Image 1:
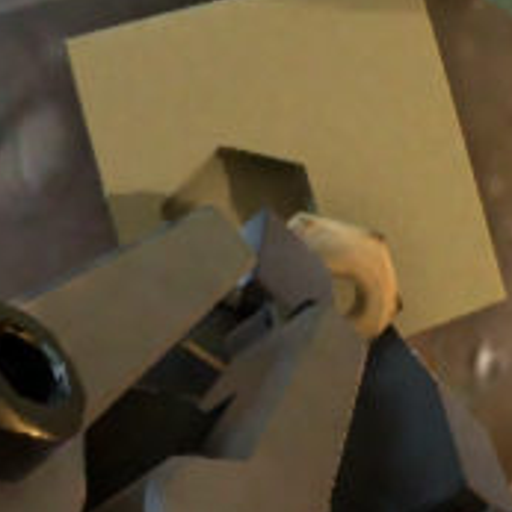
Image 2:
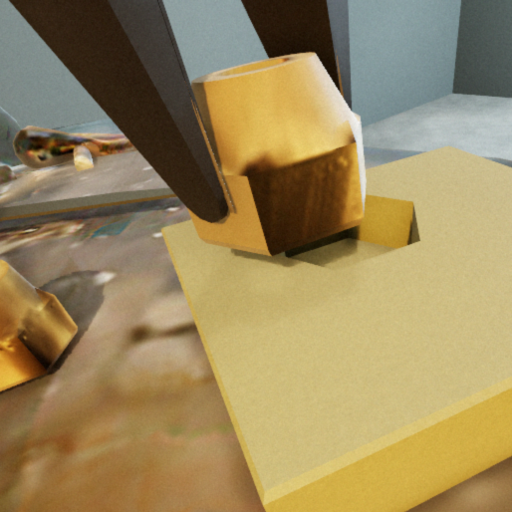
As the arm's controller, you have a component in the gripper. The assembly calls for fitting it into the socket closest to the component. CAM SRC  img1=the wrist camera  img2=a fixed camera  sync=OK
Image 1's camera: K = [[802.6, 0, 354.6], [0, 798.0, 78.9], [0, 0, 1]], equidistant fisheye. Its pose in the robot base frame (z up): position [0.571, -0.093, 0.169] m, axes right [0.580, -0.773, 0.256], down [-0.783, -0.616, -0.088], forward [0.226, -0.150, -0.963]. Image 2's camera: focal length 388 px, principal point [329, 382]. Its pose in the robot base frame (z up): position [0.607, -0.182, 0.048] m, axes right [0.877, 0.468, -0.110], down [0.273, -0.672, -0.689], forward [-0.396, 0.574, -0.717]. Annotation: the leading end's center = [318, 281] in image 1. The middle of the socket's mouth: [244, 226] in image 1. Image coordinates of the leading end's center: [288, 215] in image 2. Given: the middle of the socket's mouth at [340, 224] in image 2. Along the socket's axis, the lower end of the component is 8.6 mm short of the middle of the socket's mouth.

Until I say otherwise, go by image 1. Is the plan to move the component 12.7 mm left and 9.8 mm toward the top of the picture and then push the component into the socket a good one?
Not yet. Swing the component's back end 2° right and 3° toward the top of the picture, pivoting on its leading end. Then make that move, and slide it straight in.

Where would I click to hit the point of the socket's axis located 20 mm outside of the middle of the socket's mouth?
[258, 237]

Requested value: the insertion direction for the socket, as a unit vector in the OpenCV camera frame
[-0.26, 0.09, 0.96]

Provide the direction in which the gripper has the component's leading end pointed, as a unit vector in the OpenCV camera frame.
[-0.22, 0.04, 0.97]

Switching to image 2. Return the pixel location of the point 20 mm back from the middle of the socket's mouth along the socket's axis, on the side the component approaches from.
[329, 101]

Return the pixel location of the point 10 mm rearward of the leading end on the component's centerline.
[271, 142]

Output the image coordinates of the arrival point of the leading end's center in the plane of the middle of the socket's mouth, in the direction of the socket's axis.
[297, 265]

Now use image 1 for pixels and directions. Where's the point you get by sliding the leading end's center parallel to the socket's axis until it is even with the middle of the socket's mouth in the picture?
[309, 274]

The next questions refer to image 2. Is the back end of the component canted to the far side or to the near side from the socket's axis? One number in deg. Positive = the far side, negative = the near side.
2

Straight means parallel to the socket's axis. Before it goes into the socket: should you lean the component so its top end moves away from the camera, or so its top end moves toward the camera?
toward
